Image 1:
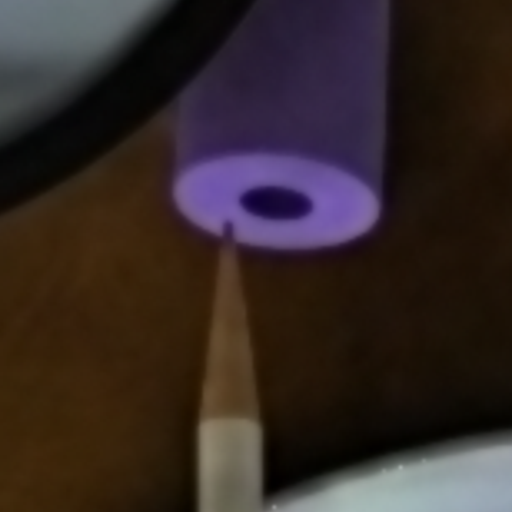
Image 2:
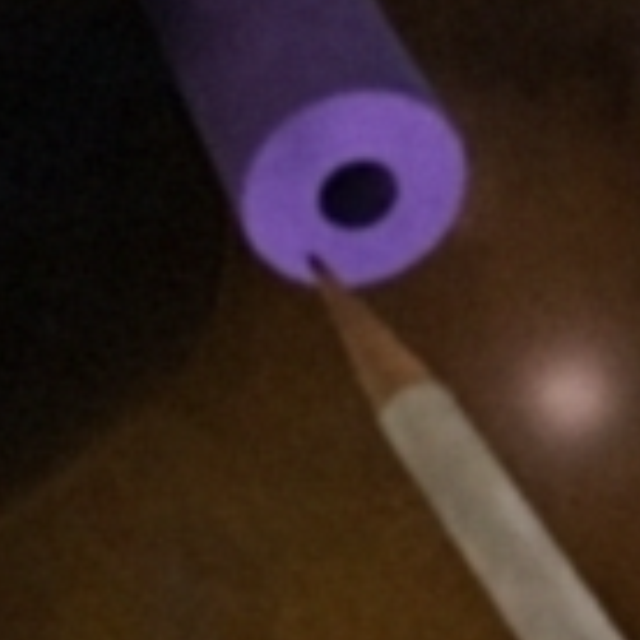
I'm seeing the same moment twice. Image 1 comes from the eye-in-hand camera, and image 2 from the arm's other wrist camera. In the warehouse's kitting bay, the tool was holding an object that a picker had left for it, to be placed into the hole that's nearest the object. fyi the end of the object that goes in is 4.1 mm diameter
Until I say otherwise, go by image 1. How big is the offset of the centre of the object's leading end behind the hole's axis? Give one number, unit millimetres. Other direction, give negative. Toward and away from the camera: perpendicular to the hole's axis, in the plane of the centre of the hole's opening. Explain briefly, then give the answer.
Image 1: leading end at [228, 222], hole at [276, 203]
Image 2: leading end at [311, 256], hole at [358, 195]
Let g be the gap along the axis, d the offset away from image 1's camera, and s the offset to the right in image 1
s ≈ -4.5 mm
In image 1 it looks 2.2 mm out along the axis: 0.89 g + 0.46 d + 0.01 s = 2.2
In image 2 it looks -6.1 mm across the axis (right is positive): 0.61 d + 0.79 s = -6.1
Solving: g = 4.7 mm, d = -4.2 mm
Answer: -4.2

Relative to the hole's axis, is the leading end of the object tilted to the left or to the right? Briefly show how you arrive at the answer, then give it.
Leading end at [228, 222]
20 mm back along its center line: [229, 418]
If it were straight, that would be at [212, 413]
The difference has a component of 17.3 px to the right
At about 10.76 px/mm, that's 17.3 / 10.76 = 1.6 mm
Its tail end leans asin(1.6 / 20) = 5° that way, so its leading end points to the left
Answer: left

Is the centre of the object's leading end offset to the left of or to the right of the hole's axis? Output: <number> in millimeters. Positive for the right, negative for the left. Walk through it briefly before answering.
Leading end at [228, 222], hole at [276, 203]
Gap along the axis ≈ 4.7 mm
Pushed straight in, it lands at [231, 180]
Its miss has a component of 46.6 px to the left
Scale that way ≈ 10.24 px/mm
Offset = 46.6 / 10.24 = 4.6 mm
Answer: -4.6

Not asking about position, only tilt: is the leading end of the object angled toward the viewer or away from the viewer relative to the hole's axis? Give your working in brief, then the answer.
If it were straight, the object would be seen about 63° from end-on
It's seen about 67° from end-on
Its tail end leans 67 - 63 = 4° away from the viewer, so its leading end points toward the viewer
Answer: toward
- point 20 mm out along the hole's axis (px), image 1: [263, 388]
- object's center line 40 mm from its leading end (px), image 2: [533, 586]
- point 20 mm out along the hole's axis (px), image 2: [439, 345]
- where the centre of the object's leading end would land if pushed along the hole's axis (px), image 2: [295, 223]
